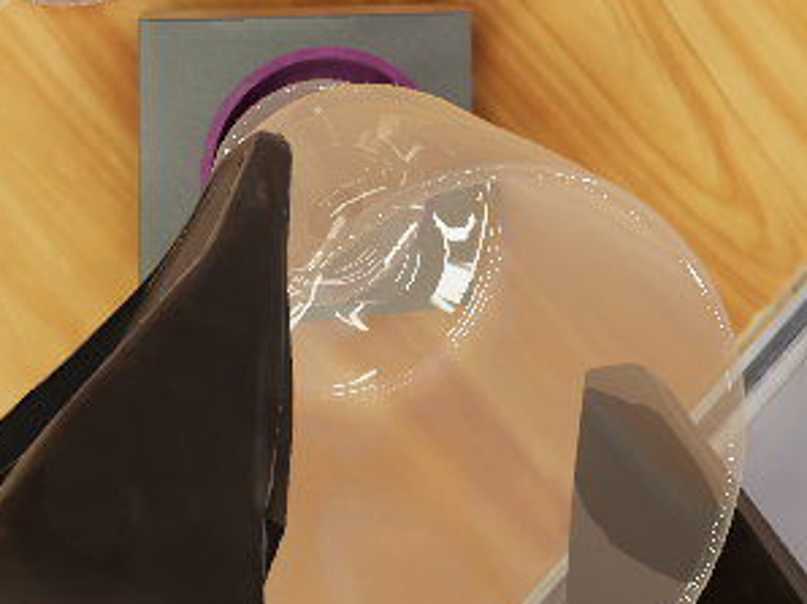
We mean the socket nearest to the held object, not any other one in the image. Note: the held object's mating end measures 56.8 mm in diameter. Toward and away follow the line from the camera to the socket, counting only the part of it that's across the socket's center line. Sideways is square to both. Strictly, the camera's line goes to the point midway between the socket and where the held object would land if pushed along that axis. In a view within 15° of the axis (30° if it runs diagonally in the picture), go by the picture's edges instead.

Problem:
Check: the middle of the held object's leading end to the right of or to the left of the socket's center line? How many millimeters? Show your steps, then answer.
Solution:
Leading end at (318, 189), socket at (324, 169)
Gap along the axis ≈ 11.6 mm
Pushed straight in, it lands at (312, 174)
Its miss has a component of 13.7 px to the left
Scale that way ≈ 3.7 px/mm
Offset = 13.7 / 3.7 = 3.7 mm
=> 3.7 mm left
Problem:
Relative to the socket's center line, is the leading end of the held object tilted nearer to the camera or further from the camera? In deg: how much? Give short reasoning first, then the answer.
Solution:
Leading end at (318, 189)
50 mm back along its center line: (367, 257)
If it were straight, that would be at (357, 272)
The difference has a component of 7.6 px nearer to the camera
At about 4.88 px/mm, that's 7.6 / 4.88 = 1.6 mm
Its rear end leans asin(1.6 / 50) = 2° that way, so its leading end points further from the camera
=> 2 degrees further
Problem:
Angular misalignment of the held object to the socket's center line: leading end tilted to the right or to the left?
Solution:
left
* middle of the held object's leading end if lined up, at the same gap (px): (332, 183)
